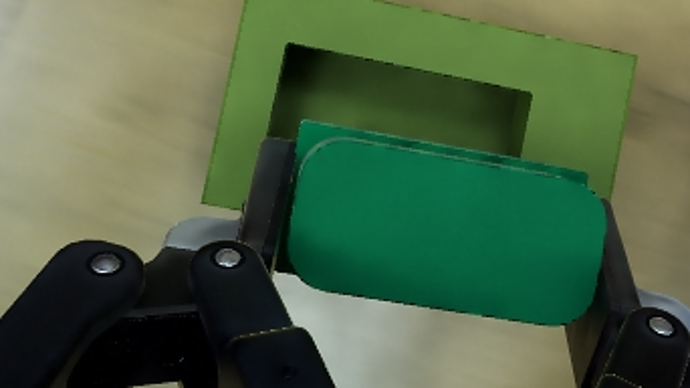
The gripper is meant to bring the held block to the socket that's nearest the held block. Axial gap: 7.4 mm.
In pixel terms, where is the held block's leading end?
[413, 202]
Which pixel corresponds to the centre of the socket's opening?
[398, 132]
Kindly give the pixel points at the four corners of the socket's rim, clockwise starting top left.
[286, 41], [533, 92], [508, 220], [258, 173]
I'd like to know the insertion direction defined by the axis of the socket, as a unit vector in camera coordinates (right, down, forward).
[-0.14, 0.03, 0.99]
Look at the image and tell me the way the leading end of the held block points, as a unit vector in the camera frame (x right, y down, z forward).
[-0.15, 0.07, 0.99]
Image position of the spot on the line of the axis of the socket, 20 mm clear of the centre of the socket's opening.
[406, 137]
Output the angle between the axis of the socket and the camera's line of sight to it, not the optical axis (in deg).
6.2
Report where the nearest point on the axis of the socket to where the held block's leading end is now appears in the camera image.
[401, 134]
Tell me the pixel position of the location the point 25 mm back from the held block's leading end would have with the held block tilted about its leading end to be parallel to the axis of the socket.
[425, 218]
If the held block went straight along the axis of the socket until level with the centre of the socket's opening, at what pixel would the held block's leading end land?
[410, 198]
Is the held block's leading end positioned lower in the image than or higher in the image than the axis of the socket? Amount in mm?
17 mm lower
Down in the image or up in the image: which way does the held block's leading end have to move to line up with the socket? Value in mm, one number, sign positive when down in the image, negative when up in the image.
-17
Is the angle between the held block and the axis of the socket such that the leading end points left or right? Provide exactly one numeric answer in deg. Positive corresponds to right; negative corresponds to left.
-1.1
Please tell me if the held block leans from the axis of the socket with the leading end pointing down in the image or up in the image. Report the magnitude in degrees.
2.1° down
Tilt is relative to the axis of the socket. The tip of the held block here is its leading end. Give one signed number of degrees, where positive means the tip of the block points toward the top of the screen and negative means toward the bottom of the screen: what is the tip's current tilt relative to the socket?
-2.1
